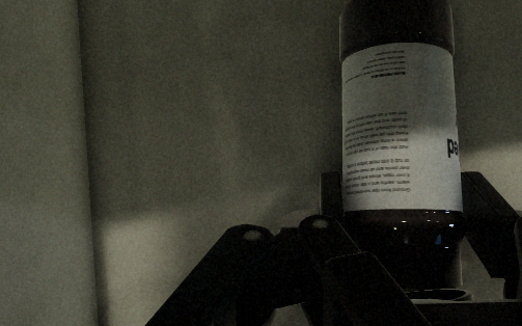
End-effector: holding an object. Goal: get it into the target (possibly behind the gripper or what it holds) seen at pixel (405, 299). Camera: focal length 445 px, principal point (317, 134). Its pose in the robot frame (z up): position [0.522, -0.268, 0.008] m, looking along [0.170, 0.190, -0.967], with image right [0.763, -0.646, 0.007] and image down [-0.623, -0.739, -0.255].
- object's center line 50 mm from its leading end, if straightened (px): (379, 146)

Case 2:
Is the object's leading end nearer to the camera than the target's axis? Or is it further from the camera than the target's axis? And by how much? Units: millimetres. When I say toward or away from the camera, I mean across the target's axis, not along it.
Unclear from this view: somewhere between 3 mm nearer and 9 mm further. I'd look again from closer, or from another side.
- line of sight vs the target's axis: 83°
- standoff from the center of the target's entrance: 5 mm
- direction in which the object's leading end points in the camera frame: [-0.01, 0.97, -0.23]
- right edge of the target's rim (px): (465, 291)

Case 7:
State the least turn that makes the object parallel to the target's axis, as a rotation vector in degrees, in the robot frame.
[-1, 1, 8]
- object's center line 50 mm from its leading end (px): (399, 144)

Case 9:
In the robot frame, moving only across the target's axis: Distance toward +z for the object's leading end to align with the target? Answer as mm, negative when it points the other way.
2

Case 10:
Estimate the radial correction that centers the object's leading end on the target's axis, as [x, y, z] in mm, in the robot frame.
[-0.6, 0.4, 2.0]
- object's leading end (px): (404, 282)
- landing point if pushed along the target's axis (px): (406, 298)
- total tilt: 8°
